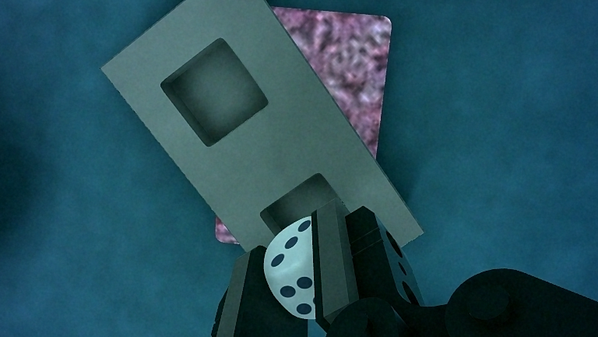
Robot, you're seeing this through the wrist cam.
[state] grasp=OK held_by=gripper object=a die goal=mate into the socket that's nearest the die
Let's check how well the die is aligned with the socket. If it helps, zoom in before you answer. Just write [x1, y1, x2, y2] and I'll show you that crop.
[240, 147, 430, 337]
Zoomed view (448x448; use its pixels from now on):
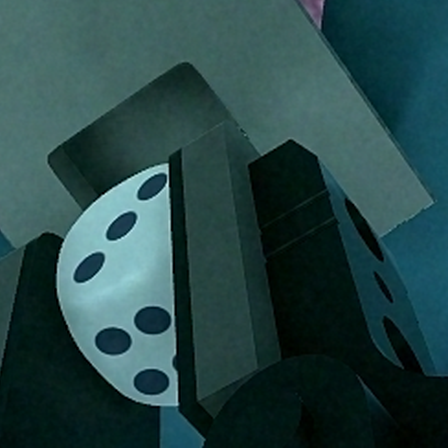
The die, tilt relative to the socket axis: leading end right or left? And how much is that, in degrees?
0.6° left
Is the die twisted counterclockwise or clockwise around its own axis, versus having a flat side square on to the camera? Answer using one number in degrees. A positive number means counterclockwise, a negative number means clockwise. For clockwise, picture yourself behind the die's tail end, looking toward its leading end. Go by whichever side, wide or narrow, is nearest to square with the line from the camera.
31.4
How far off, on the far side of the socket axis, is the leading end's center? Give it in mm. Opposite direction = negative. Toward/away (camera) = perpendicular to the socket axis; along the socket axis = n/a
0
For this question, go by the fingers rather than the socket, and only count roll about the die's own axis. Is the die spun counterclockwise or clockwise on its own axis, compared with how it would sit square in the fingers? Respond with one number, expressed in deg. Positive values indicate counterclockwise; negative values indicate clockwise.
-1.2
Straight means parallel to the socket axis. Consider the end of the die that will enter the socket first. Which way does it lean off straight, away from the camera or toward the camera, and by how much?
Toward the camera, 13.6°
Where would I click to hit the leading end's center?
(166, 230)
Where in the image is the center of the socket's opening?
(166, 176)
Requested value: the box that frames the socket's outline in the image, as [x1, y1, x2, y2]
[41, 55, 290, 291]
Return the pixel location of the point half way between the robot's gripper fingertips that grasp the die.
(163, 292)
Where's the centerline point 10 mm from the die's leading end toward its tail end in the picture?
(170, 288)
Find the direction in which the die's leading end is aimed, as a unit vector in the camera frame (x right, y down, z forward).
[-0.01, -0.44, 0.90]
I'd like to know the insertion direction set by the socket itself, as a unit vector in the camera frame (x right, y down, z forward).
[0.01, -0.22, 0.97]
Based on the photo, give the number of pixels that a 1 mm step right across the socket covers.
7.6
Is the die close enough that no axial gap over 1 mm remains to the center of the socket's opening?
no
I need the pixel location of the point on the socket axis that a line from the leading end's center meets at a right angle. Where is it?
(169, 232)
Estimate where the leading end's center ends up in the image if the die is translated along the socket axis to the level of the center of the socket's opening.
(164, 174)
